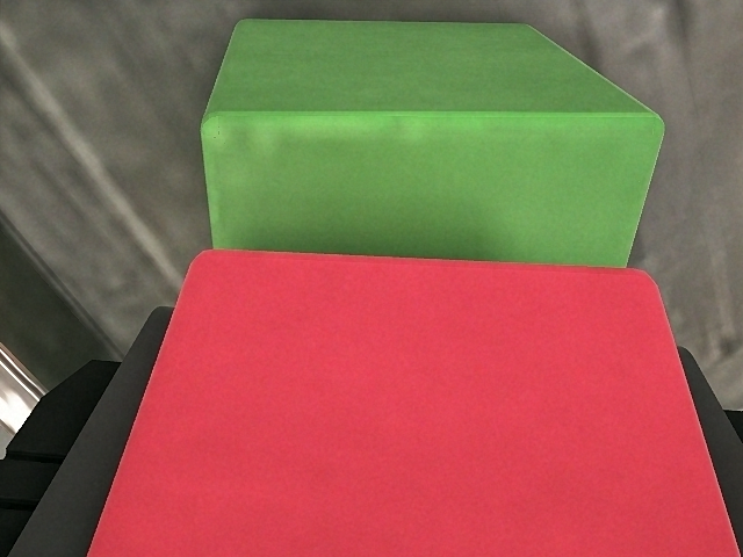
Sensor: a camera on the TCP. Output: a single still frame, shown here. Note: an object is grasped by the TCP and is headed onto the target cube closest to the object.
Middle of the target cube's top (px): (425,317)
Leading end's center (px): (411,379)
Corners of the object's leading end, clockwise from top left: (191,237), (658,259), (559,475), (253,456)
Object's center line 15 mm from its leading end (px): (406,534)
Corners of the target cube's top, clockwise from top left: (196,117), (674,118), (578,450), (235,468)
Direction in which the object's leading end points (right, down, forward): [0.07, -0.73, 0.68]
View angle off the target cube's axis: 37°
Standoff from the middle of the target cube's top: 17.5 mm
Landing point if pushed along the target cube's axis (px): (389,282)
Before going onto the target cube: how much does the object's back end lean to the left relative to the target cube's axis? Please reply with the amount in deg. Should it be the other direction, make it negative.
+13
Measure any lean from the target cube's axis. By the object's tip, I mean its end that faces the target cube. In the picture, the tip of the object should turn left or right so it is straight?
left
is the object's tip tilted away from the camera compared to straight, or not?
no
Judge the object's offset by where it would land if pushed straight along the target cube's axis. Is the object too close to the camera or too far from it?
Too close
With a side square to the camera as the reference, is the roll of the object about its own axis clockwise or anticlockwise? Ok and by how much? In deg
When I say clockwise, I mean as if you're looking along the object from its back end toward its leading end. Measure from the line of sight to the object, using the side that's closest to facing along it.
Clockwise, 1°
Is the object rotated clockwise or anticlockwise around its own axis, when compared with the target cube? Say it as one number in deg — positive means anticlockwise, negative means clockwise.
+2
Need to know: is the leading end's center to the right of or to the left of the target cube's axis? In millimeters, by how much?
Left, 3.2 mm
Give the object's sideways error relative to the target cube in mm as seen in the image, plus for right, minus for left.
-3.2 mm
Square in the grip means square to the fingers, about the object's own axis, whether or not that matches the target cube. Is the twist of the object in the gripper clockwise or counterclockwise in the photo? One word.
counterclockwise
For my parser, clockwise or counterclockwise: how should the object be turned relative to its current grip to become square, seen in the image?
clockwise
